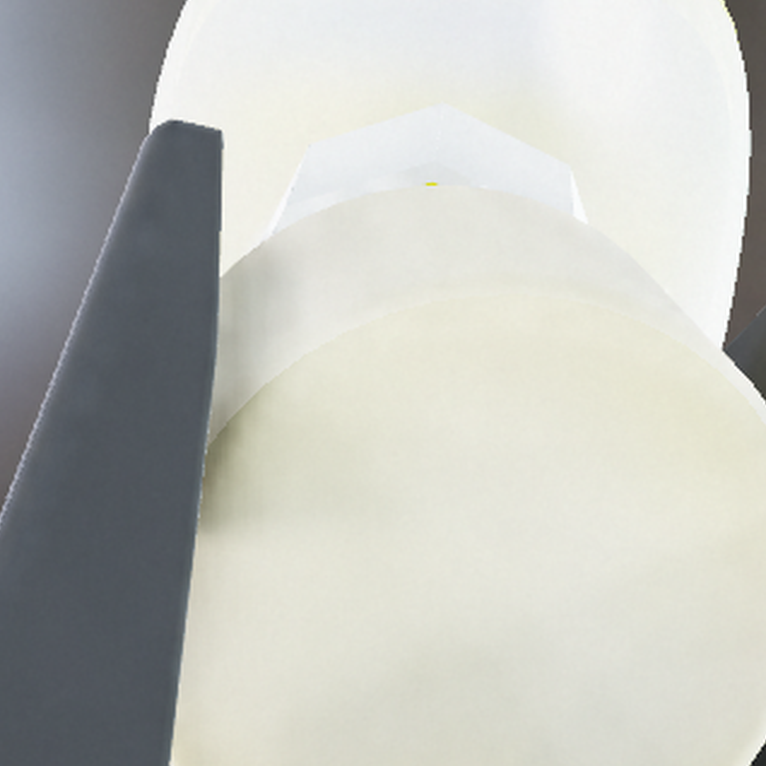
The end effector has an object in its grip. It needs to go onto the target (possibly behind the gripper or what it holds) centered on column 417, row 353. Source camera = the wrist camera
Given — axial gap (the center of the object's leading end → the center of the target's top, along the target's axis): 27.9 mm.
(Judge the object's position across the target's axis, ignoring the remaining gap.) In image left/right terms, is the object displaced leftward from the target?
No
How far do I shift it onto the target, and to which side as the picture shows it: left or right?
1.5 mm to the left
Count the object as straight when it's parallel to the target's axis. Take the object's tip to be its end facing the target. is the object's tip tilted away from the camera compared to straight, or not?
yes
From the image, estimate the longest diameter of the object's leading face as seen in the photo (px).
590 px
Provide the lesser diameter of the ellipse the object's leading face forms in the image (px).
539 px
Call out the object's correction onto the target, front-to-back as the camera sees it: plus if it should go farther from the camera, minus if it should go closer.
+3.4 mm
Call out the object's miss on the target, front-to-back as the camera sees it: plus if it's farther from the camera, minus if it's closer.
-3.4 mm
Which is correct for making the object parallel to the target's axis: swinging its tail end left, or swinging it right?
Left
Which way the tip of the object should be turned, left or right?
It should be turned to the right.
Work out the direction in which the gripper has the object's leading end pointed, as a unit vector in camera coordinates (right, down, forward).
[-0.13, -0.27, 0.95]
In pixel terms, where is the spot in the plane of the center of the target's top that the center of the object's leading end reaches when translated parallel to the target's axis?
(443, 311)
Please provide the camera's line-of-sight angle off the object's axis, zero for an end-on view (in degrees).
22 degrees
